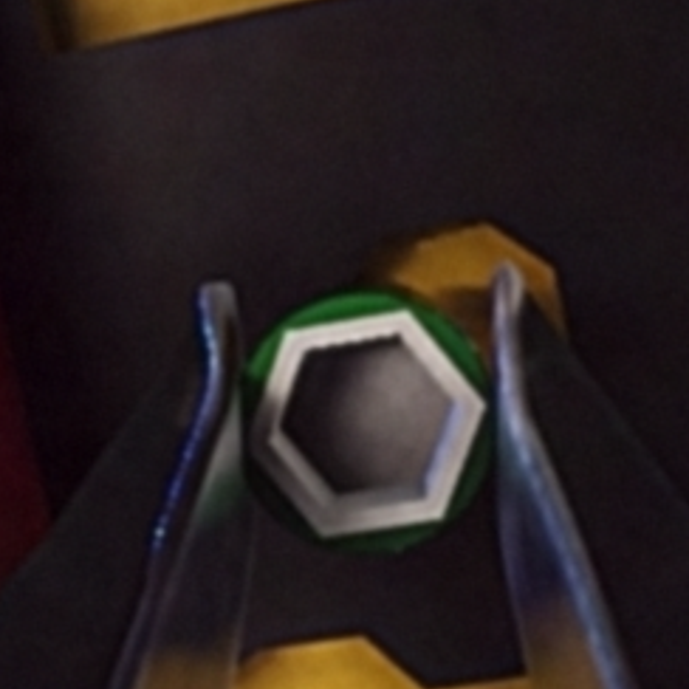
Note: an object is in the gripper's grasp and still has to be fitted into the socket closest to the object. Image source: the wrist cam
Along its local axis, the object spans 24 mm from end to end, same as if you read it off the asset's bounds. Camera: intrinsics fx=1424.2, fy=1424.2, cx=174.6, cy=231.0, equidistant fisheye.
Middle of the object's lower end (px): x=372, y=391
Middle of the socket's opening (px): x=450, y=337
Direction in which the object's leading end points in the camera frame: [0.16, -0.01, 0.99]
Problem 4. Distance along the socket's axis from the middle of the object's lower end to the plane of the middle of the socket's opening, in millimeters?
Unclear when looking along the axis: probably 0 to 14 mm. A look from the side would settle it.
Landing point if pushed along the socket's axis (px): x=377, y=367
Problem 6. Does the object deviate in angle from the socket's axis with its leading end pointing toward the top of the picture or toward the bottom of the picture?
Down
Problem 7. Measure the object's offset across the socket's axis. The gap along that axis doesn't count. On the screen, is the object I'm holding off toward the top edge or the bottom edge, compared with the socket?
bottom
